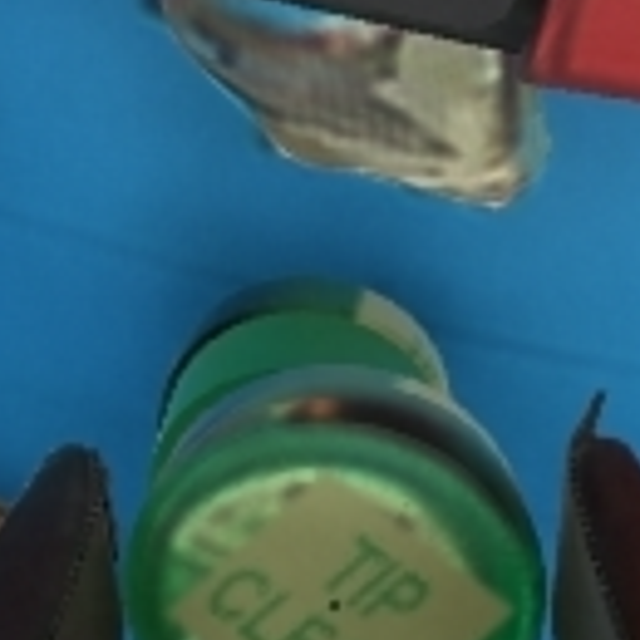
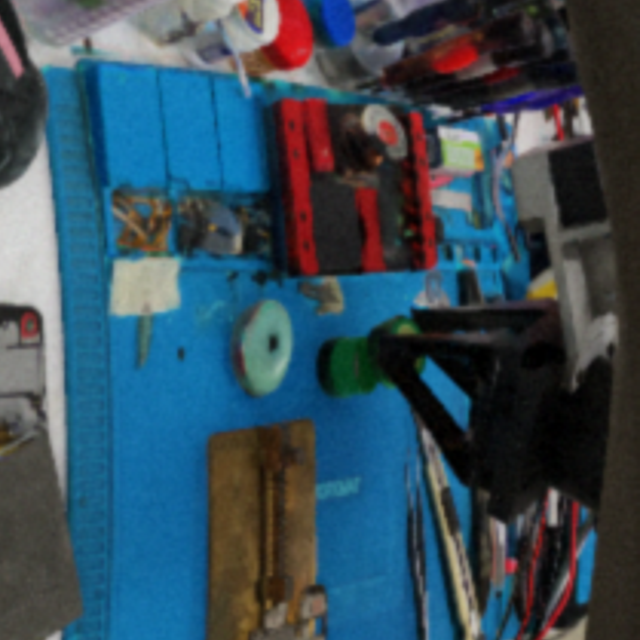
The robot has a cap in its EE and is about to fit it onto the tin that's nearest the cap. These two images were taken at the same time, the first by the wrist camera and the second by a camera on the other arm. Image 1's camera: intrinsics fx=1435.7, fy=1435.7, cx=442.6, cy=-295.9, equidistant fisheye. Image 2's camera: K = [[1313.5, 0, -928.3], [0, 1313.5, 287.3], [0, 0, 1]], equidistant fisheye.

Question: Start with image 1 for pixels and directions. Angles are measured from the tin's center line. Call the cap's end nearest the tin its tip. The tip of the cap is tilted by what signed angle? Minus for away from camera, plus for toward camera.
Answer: -14°

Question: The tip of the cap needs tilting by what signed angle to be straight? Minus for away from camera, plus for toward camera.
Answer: +14°

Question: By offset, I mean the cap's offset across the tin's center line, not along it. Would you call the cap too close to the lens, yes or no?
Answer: Yes

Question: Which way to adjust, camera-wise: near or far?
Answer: Far.
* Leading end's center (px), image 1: [338, 539]
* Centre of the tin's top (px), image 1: [298, 501]
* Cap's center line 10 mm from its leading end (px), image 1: [336, 575]
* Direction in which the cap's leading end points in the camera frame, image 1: [-0.05, 0.30, 0.95]
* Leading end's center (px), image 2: [385, 356]
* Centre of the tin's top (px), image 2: [366, 364]
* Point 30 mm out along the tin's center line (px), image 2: [414, 360]
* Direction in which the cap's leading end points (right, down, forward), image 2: [0.06, 0.33, 0.94]
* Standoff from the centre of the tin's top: 10.1 mm
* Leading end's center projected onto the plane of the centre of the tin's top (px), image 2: [369, 358]
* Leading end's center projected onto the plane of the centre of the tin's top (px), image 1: [341, 483]

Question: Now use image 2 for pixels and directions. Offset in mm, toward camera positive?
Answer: -3.1 mm

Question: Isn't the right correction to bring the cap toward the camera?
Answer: Yes
